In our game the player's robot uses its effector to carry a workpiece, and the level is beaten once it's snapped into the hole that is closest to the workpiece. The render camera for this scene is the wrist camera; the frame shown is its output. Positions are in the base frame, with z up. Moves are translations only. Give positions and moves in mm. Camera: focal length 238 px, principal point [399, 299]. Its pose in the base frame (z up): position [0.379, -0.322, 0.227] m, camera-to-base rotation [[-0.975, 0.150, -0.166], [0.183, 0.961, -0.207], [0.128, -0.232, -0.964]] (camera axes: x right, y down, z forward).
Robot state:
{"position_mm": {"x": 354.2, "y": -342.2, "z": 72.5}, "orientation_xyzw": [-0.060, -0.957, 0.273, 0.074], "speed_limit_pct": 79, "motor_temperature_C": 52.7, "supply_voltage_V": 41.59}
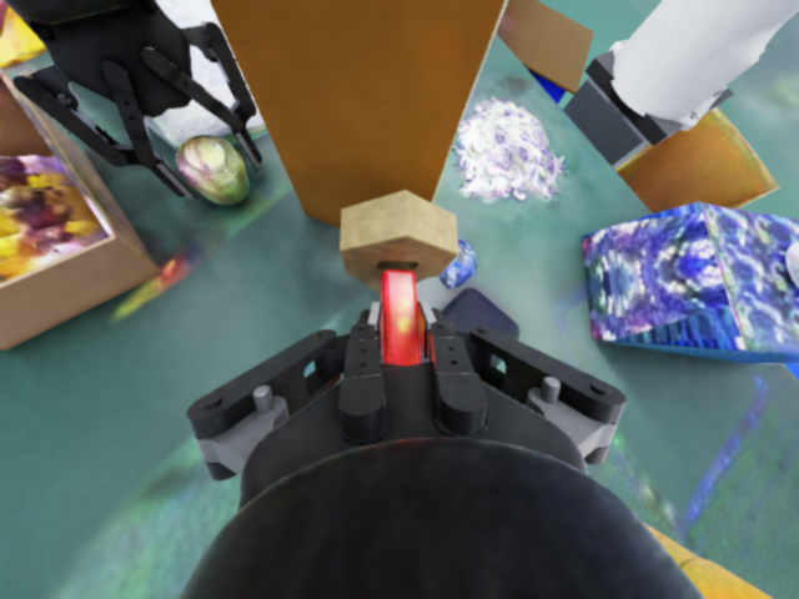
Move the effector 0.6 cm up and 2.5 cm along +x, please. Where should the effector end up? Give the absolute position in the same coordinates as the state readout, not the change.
{"x": 379.2, "y": -342.2, "z": 78.5}
